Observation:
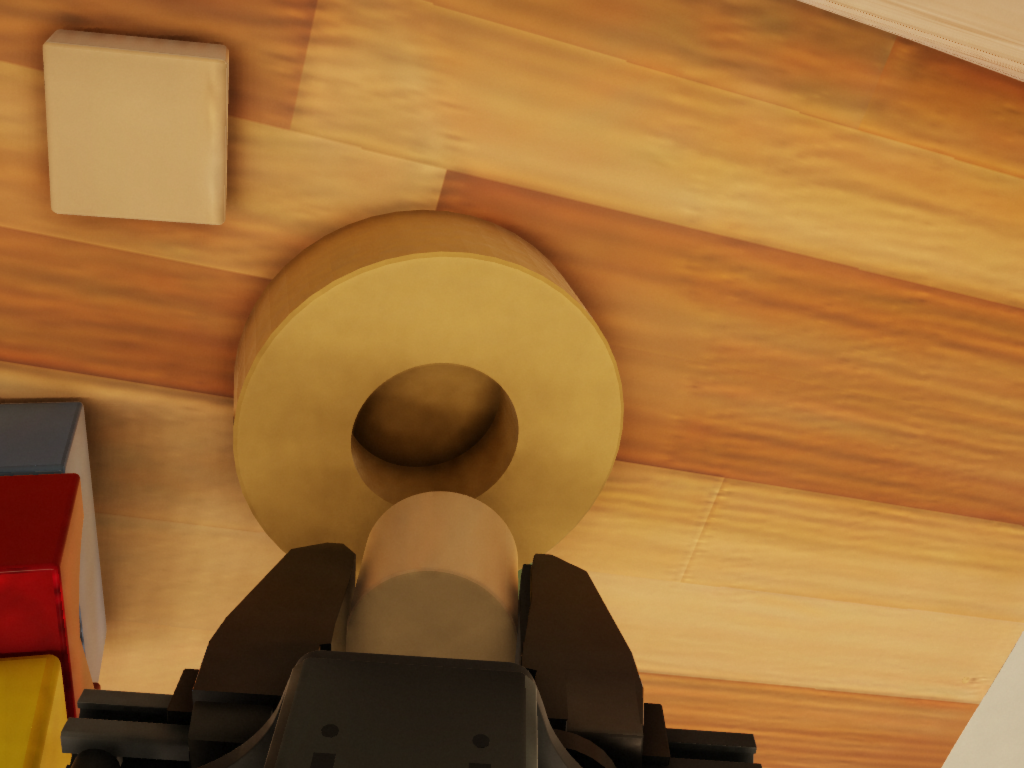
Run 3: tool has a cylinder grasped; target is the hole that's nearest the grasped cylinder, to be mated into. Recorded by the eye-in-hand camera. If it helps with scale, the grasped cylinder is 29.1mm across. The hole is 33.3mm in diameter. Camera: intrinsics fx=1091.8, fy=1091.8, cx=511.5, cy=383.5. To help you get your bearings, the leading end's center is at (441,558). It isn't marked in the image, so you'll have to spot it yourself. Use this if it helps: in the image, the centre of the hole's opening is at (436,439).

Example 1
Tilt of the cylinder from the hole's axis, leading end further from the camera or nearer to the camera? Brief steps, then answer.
Leading end at (441,558)
20 mm back along its center line: (434,616)
If it were straight, that would be at (459,625)
The difference has a component of 13.9 px nearer to the camera
At about 4.48 px/mm, that's 13.9 / 4.48 = 3.1 mm
Its rear end leans asin(3.1 / 20) = 9° that way, so its leading end points further from the camera
Final answer: Further
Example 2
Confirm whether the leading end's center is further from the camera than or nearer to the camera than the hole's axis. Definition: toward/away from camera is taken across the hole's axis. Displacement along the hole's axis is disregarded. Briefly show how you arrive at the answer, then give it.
Leading end at (441,558), hole at (436,439)
Gap along the axis ≈ 16.2 mm
Pushed straight in, it lands at (428,512)
Its miss has a component of 67.7 px further from the camera
Scale that way ≈ 4.21 px/mm
Offset = 67.7 / 4.21 = 16.1 mm
Final answer: Further
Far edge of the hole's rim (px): (455,506)
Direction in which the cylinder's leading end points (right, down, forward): [0.00, -0.35, 0.94]
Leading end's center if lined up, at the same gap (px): (449,482)
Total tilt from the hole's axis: 14 degrees
